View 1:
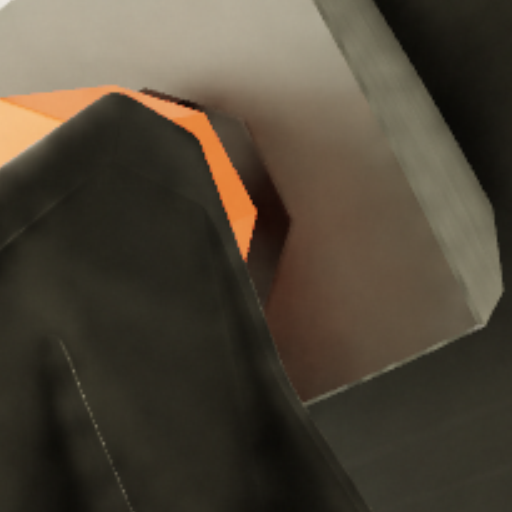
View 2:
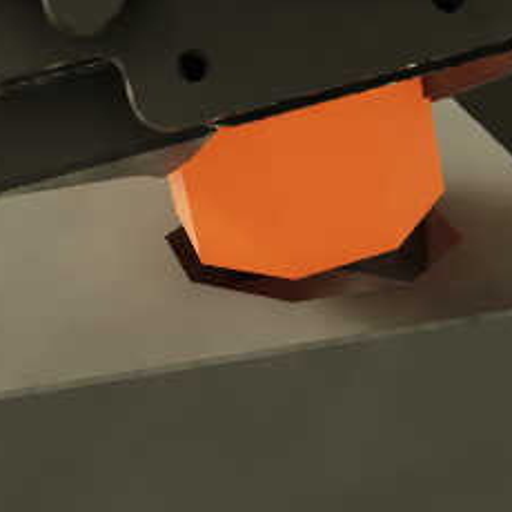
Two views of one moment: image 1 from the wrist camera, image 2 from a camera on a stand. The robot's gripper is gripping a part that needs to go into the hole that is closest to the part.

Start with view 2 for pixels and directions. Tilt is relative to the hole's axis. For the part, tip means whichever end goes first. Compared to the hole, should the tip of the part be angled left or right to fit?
Left.
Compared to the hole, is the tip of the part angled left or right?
Right.
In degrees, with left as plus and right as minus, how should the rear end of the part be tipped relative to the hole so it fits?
-6.9°
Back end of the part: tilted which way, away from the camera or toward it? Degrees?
Toward the camera, 8.5°
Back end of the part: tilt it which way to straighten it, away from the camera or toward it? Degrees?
Away from the camera, 8.5°
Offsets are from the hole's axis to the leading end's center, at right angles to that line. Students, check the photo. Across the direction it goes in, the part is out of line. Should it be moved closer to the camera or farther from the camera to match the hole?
Closer
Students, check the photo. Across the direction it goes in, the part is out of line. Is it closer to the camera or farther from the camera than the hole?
Farther
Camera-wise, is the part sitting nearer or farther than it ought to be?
farther
